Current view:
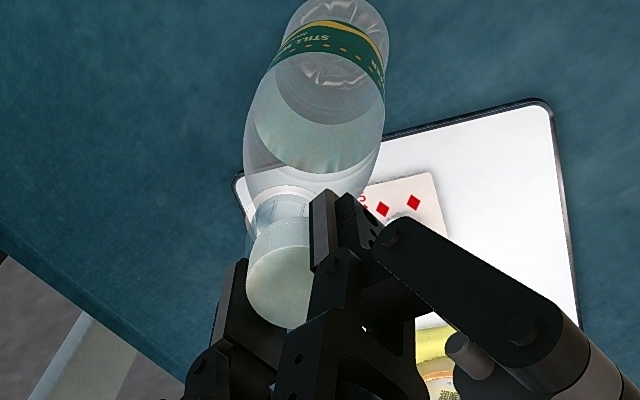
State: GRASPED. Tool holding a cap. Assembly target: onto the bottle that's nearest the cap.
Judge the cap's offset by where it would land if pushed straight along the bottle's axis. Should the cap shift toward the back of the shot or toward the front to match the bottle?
Toward the back
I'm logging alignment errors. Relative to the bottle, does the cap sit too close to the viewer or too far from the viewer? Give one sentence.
It sits too close to the viewer.
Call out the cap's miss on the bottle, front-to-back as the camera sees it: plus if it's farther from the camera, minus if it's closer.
-4 mm
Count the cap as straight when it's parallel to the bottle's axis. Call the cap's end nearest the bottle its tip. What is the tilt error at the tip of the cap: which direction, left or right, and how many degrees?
Left, 5.7°
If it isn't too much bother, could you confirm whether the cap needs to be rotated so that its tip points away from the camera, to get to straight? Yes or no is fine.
No
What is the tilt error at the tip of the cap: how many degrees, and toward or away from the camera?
3.1° away from the camera
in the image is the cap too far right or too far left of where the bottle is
too far right
